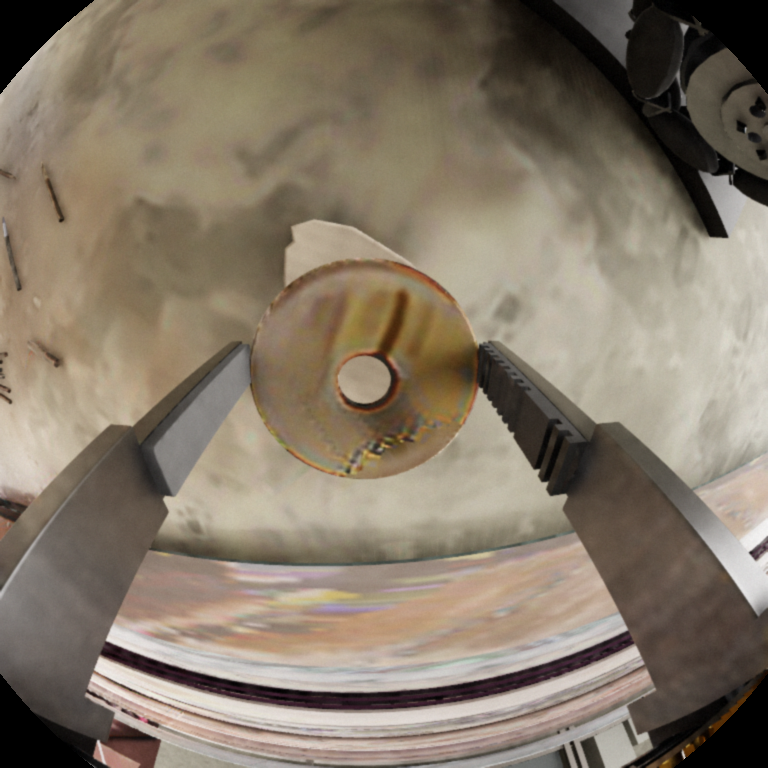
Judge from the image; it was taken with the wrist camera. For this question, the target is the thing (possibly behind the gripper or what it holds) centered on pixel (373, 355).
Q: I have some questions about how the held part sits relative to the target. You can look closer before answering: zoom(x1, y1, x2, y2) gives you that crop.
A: zoom(100, 100, 550, 550)
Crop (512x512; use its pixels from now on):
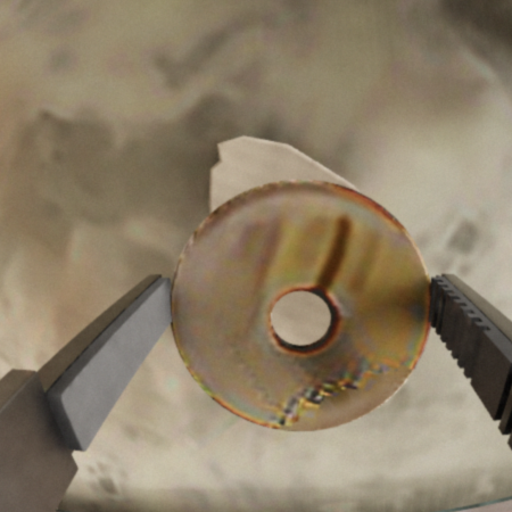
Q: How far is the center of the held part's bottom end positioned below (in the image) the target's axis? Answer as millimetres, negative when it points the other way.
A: -8.1
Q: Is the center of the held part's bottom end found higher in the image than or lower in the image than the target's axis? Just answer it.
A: higher
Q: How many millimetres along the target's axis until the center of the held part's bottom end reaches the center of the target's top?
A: Hard to tell when looking along the axis: probably 54 to 71 mm. A look from the side would settle it.
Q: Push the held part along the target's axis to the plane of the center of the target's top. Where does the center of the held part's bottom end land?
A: (303, 271)
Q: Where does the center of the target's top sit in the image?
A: (311, 290)
